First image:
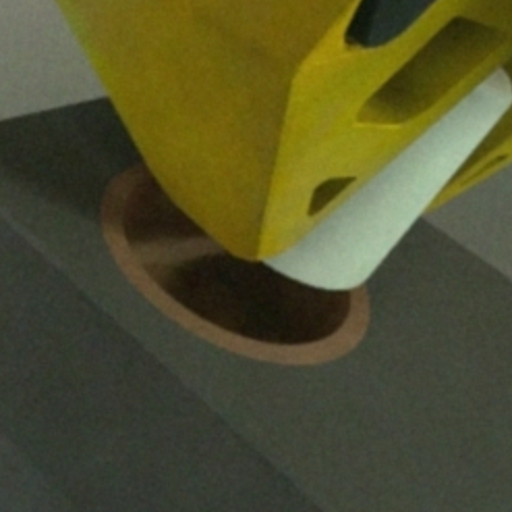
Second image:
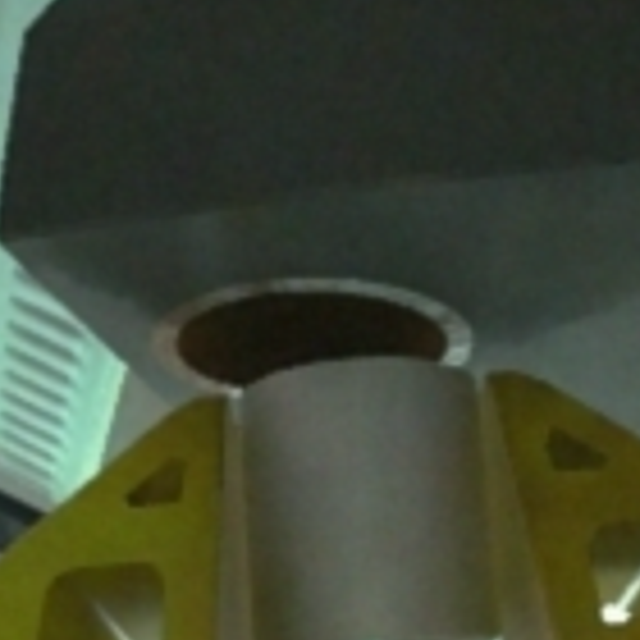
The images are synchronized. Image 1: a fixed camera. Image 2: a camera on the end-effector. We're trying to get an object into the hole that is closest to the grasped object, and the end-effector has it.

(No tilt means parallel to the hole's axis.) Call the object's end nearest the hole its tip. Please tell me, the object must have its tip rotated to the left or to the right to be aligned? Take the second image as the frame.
To the right.

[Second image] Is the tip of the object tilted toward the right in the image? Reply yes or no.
no

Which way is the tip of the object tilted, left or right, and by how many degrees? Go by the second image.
Left, 4 degrees

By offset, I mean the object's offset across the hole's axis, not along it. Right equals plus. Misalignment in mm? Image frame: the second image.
4.6 mm

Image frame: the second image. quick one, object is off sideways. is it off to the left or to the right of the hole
to the right

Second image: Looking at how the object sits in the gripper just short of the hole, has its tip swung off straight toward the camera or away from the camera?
Its tip has swung 5° toward the camera.
